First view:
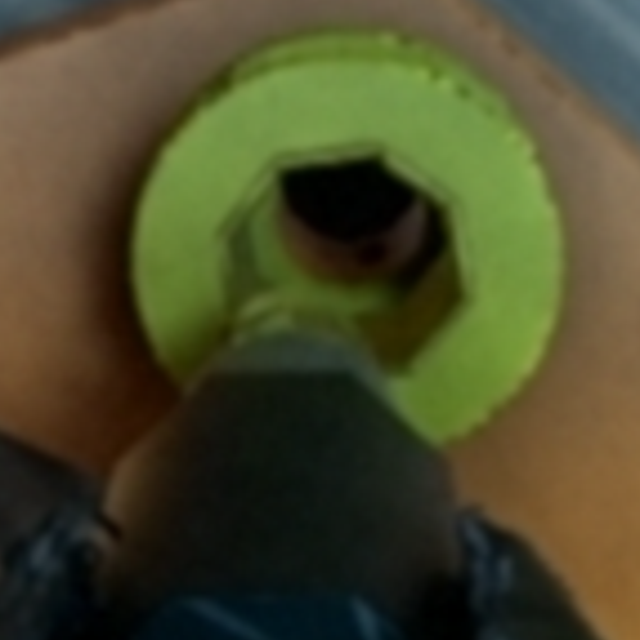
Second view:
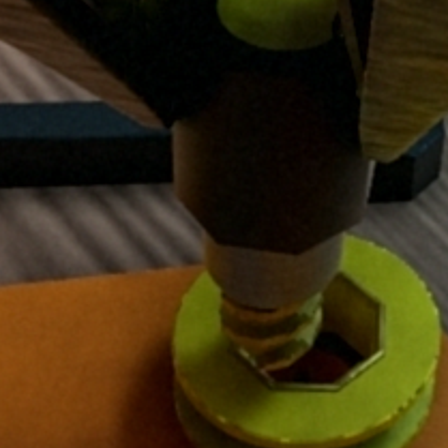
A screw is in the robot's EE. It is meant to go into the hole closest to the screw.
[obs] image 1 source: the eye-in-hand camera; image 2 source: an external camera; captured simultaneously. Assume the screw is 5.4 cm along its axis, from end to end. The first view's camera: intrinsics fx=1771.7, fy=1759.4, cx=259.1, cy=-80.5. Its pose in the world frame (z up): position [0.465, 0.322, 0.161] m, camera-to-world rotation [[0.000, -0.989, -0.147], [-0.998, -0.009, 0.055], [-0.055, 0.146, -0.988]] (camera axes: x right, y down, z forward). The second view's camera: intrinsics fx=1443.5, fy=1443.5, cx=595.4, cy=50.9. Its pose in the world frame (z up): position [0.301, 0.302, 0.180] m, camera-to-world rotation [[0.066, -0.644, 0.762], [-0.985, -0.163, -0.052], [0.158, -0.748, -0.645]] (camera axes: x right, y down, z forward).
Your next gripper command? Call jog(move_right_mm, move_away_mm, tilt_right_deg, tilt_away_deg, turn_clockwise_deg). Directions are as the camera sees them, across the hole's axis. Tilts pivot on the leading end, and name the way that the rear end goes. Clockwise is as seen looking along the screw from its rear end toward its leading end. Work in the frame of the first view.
jog(3.6, -5.5, -1, 0, 0)
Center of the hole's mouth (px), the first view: [345, 267]
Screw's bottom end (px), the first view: [294, 350]
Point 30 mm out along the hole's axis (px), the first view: [341, 431]
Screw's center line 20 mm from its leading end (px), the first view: [288, 469]
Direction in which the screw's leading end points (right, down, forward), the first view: [0.04, -0.15, 0.99]
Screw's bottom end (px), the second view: [269, 334]
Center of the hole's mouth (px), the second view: [309, 326]
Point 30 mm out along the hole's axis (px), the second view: [316, 164]
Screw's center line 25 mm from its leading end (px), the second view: [275, 198]
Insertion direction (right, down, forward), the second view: [-0.16, 0.75, 0.64]
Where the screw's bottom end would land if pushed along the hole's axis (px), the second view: [269, 355]
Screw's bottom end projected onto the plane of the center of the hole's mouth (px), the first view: [296, 330]
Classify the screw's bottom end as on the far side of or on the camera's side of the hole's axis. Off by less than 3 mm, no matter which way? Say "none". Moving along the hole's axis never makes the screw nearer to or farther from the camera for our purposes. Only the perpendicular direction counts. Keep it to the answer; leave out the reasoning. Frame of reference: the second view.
Camera's side
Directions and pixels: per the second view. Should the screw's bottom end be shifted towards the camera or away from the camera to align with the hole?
Away
